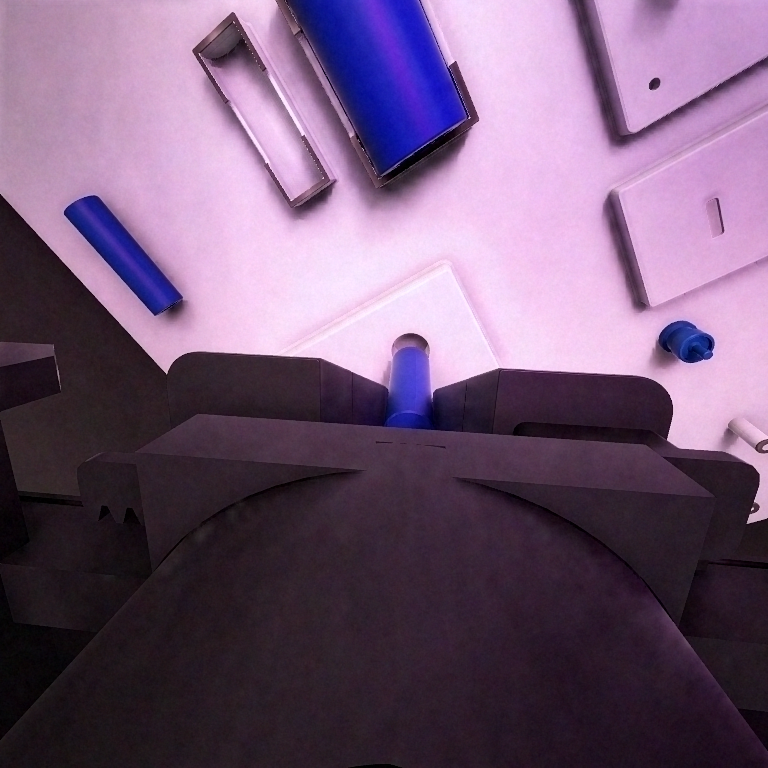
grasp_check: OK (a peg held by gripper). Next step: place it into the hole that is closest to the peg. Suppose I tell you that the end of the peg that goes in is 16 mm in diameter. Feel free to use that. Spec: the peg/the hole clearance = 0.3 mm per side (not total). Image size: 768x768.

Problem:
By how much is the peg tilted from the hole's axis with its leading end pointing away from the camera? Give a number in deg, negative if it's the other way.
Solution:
-0.7
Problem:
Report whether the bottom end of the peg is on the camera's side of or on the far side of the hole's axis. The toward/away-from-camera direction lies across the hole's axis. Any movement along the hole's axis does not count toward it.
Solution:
far side
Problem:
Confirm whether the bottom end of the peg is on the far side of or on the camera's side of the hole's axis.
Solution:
far side
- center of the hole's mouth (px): (410, 351)
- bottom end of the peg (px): (410, 363)
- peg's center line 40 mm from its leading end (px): (408, 416)
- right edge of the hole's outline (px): (429, 351)
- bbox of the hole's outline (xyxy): [391, 333, 429, 368]
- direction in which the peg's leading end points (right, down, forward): [0.07, -0.49, 0.87]
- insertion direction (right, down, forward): [0.07, -0.48, 0.87]
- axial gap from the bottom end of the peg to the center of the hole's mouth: 8.2 mm
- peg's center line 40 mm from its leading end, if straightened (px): (409, 414)
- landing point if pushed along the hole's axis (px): (410, 355)
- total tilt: 0.7 degrees
